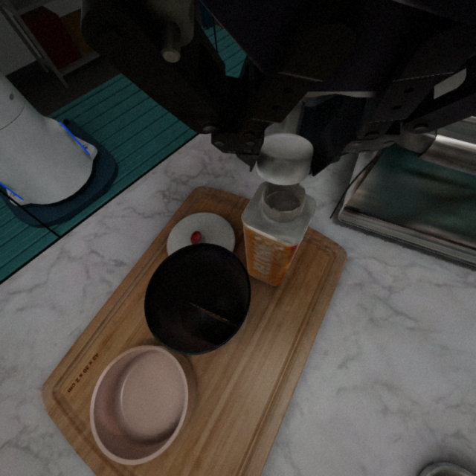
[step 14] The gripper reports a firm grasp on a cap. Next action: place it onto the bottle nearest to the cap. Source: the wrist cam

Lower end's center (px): [282, 169]
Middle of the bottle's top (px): [284, 194]
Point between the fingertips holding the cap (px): [282, 161]
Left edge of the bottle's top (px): [262, 191]
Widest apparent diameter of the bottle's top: 44 px
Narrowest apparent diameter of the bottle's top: 35 px
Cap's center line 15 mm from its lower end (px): [284, 152]
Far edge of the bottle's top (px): [287, 177]
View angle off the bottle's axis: 37°
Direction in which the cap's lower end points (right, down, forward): [0.00, 0.64, 0.77]
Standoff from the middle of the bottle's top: 18.2 mm
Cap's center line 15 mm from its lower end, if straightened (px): [284, 155]
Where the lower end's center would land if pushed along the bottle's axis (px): [279, 184]
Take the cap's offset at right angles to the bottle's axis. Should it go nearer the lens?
Yes
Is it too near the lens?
No
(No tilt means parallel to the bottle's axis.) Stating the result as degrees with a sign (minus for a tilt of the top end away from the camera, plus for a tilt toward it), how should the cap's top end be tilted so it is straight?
+14°
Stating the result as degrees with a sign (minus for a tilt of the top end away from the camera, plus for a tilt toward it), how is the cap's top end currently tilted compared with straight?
-14°
